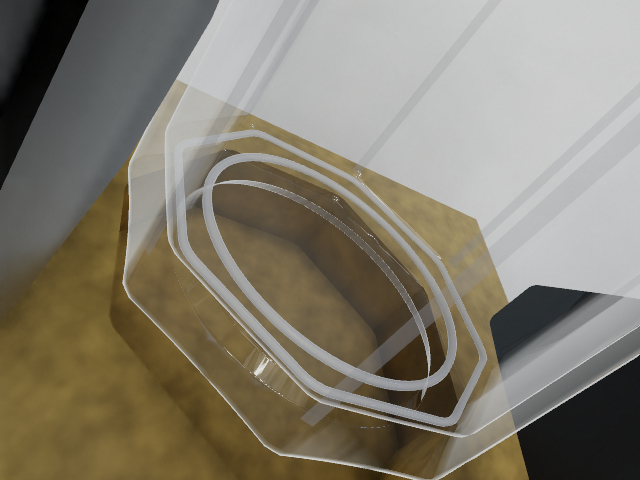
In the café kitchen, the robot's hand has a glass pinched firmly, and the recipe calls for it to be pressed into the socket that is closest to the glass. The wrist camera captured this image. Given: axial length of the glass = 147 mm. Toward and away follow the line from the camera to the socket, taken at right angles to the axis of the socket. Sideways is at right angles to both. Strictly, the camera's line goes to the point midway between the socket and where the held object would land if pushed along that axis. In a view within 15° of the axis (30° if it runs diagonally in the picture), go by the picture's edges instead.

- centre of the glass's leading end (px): (310, 290)
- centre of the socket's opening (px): (303, 302)
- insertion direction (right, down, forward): [-0.57, 0.59, 0.57]
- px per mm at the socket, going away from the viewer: 3.5
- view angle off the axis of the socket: 50.3 degrees
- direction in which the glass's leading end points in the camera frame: [-0.58, 0.67, 0.46]
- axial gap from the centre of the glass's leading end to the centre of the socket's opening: 0.74 cm
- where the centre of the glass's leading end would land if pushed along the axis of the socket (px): (286, 314)
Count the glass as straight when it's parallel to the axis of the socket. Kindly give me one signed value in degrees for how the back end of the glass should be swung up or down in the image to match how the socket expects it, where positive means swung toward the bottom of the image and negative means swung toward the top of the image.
+3.2°
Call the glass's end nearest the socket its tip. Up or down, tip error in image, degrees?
Down 3.2°
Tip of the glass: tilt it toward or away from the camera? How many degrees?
Away, 7.1°
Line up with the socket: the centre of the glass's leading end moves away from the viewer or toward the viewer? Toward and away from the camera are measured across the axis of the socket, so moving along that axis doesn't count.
away
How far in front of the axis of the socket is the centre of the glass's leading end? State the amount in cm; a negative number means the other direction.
0.56
